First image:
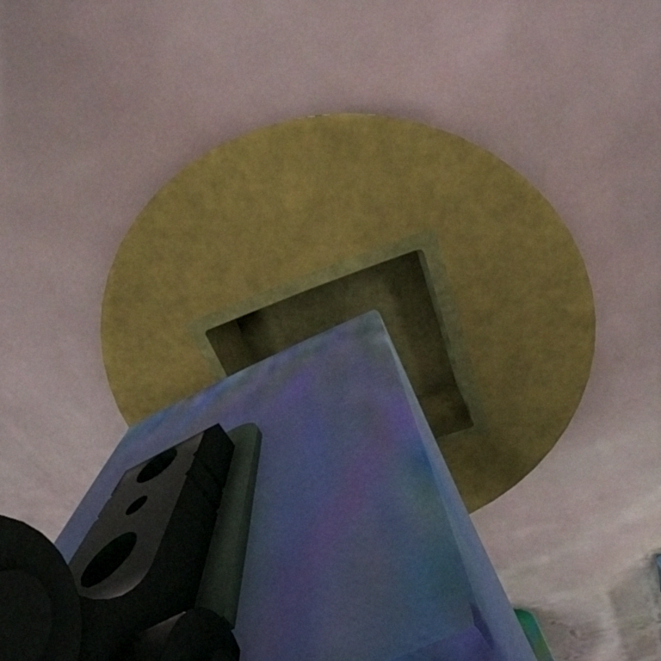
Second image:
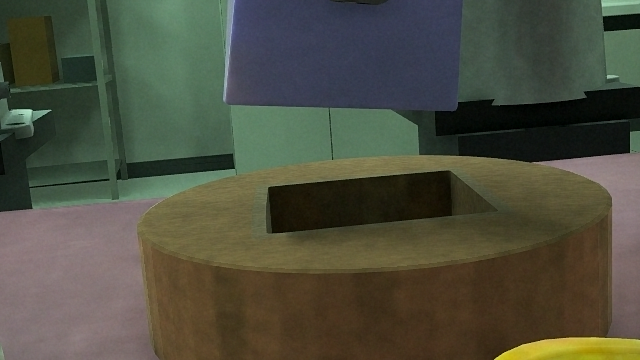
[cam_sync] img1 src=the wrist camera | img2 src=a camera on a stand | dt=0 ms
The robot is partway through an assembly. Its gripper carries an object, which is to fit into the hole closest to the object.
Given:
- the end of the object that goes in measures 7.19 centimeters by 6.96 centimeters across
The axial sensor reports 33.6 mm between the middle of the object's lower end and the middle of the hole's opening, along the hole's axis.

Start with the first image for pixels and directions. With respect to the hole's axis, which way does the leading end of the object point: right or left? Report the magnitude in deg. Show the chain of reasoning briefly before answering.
Leading end at [304, 471]
30 mm back along its center line: [301, 564]
If it were straight, that would be at [292, 577]
The difference has a component of 8.5 px right
At about 4.79 px/mm, that's 8.5 / 4.79 = 1.8 mm
Its tail end leans asin(1.8 / 30) = 3° that way, so its leading end points left
=> Left, 3°

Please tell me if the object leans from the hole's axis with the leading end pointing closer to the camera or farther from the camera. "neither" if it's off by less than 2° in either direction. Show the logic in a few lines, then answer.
If it were straight, the object would be seen about 45° from end-on
It's seen about 38° from end-on
Its tail end leans 45 - 38 = 7° closer to the camera, so its leading end points farther from the camera
=> Farther

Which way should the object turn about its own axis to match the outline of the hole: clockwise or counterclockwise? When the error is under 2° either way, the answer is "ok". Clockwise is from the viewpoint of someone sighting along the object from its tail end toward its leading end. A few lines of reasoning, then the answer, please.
Across its leading end, its midline runs from [189, 519] to [426, 419]
Matched to the hole, that would run from [184, 512] to [429, 427]
So it's rolled about 4° counterclockwise
=> Clockwise

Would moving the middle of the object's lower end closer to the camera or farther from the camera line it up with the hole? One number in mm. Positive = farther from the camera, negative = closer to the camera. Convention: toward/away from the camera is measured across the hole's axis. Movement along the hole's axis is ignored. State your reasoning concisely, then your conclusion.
The first image: leading end at [304, 471], hole at [344, 383]
The second image: leading end at [328, 106], hole at [369, 198]
Let g be the gap along the axis, d the offset away from the first image's camera, and s the offset to the right in the first image
s ≈ -10.7 mm
In the first image it looks 23.7 mm out along the axis: 0.56 g + 0.83 d + 0.05 s = 23.7
In the second image it looks 32.0 mm out along the axis: 0.97 g - 0.22 d - 0.07 s = 32.0
Solving: g = 33.7 mm, d = 6.5 mm
=> -6.5

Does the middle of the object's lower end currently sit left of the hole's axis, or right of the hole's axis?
Left

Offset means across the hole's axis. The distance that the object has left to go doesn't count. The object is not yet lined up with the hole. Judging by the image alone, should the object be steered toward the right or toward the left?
Toward the right
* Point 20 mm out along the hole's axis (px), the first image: [344, 421]
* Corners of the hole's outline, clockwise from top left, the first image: [195, 328], [422, 247], [476, 431], [286, 482]
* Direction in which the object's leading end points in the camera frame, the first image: [-0.04, -0.33, 0.94]
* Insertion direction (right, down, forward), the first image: [0.02, -0.46, 0.89]
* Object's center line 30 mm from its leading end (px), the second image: [330, 16]
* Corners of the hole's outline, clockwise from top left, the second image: [263, 186], [449, 170], [501, 212], [266, 234]
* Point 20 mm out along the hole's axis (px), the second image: [366, 142]
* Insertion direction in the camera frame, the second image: [0.07, 0.98, 0.21]
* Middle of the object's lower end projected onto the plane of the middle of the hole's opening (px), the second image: [334, 202]
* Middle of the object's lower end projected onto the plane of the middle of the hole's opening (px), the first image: [311, 397]
